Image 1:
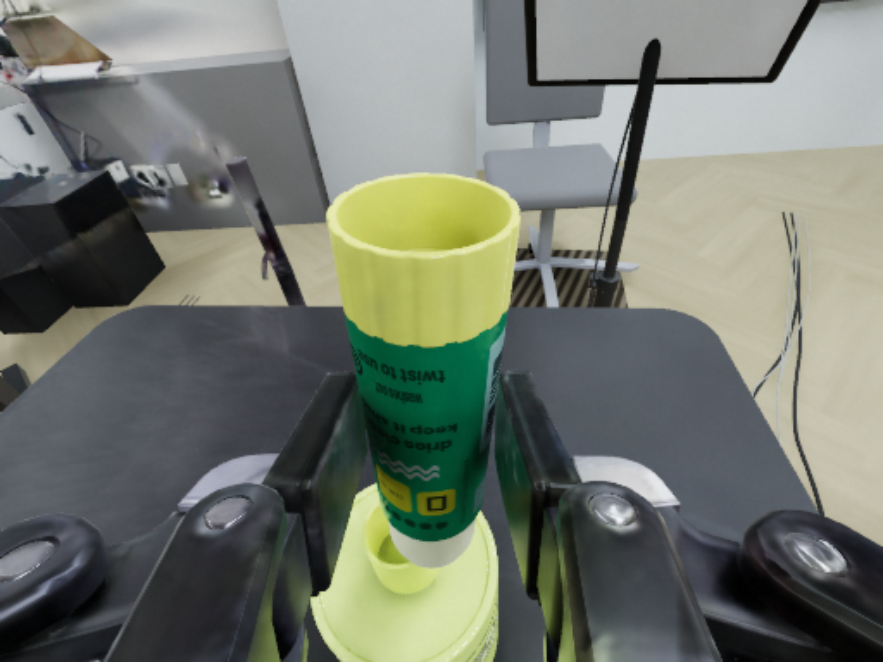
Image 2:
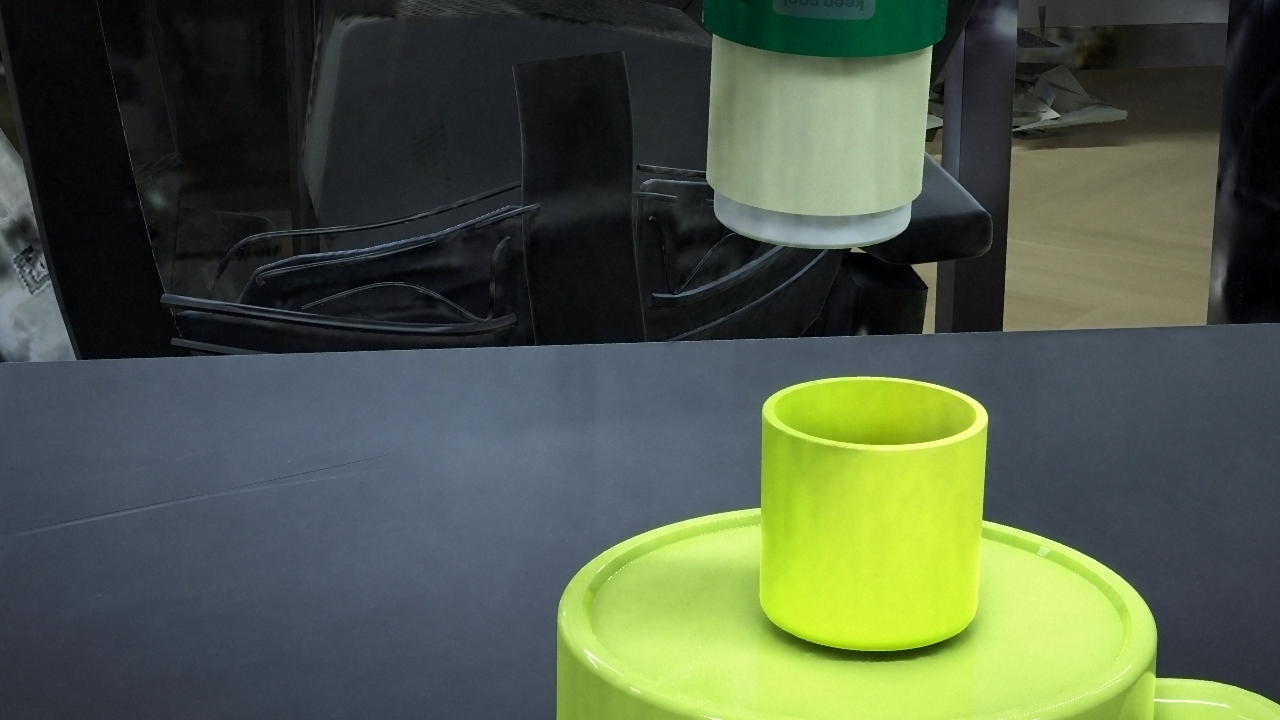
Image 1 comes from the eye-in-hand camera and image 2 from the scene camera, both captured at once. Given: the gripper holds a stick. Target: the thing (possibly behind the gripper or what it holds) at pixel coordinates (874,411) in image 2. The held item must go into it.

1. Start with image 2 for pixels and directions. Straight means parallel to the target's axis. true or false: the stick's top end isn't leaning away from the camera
true
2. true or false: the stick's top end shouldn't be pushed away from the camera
false
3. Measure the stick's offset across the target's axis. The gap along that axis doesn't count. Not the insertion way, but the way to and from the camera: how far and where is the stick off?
20.2 mm too close to the camera
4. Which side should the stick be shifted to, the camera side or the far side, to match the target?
The far side, 20.2 mm.
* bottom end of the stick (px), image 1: (432, 528)
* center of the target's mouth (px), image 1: (399, 528)
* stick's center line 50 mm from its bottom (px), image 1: (430, 435)
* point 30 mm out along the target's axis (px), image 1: (387, 490)
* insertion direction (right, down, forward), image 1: [0.08, 0.75, 0.66]
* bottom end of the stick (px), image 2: (811, 218)
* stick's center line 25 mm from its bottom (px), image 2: (823, 25)
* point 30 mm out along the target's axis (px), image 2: (882, 198)
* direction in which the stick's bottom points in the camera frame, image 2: [-0.03, 0.93, 0.37]
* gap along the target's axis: 32.2 mm
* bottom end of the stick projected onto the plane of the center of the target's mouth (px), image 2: (805, 458)
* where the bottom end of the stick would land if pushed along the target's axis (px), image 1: (440, 566)
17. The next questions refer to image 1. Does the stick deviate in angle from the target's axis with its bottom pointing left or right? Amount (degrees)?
left, 4°
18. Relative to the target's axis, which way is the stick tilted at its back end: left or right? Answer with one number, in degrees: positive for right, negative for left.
4
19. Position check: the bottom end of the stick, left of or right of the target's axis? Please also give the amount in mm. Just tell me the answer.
right, 11.1 mm
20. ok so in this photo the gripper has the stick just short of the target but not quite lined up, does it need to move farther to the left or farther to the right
farther to the left
